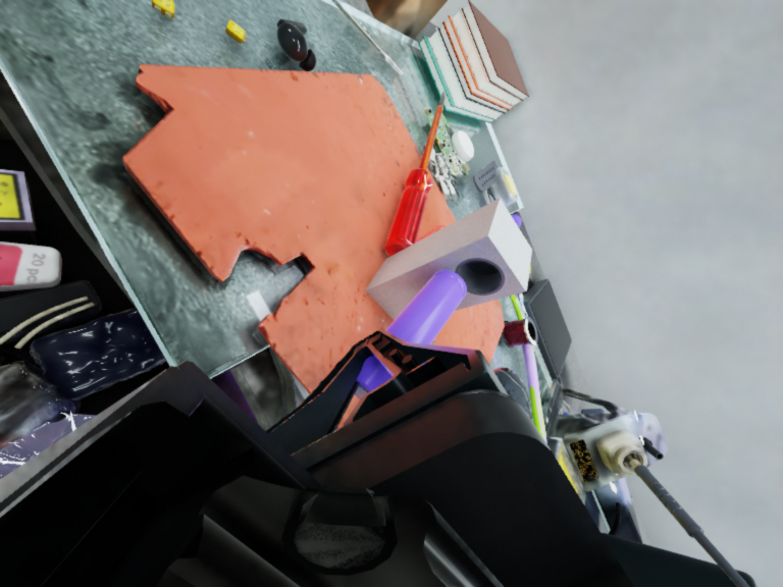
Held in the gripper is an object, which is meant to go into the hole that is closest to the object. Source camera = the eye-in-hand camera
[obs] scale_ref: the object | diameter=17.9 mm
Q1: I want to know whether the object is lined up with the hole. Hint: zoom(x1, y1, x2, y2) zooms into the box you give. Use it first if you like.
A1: zoom(400, 210, 570, 380)
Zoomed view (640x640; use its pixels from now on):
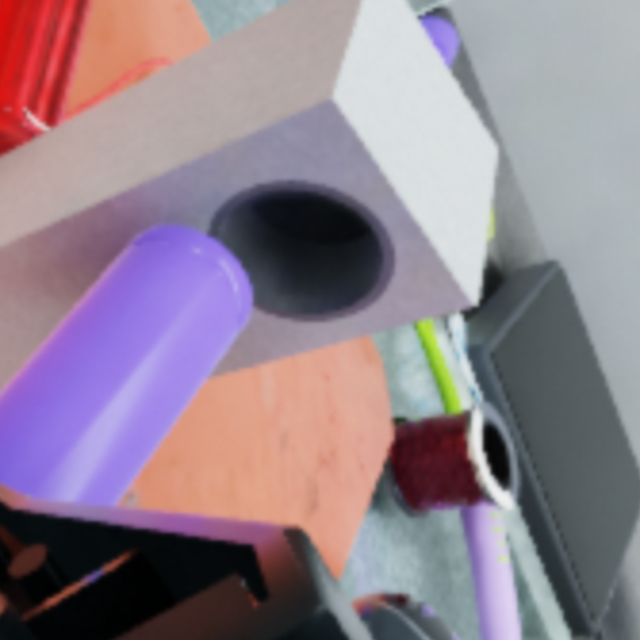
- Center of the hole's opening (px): (297, 254)
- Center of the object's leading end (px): (191, 278)
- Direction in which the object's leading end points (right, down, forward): [0.58, -0.60, 0.55]
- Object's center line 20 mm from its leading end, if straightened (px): (148, 388)
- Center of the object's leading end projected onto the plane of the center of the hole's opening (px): (199, 256)

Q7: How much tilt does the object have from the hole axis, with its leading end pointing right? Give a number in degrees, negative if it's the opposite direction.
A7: 12

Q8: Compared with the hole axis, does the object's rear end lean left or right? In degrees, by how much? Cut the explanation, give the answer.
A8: 12° left

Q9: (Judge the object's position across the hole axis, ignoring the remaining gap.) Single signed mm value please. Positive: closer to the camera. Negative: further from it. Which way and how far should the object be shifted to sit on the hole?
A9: 5.4

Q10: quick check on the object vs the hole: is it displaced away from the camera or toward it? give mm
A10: away from the camera, 5.4 mm

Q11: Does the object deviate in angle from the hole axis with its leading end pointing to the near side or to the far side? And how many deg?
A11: 1° to the near side
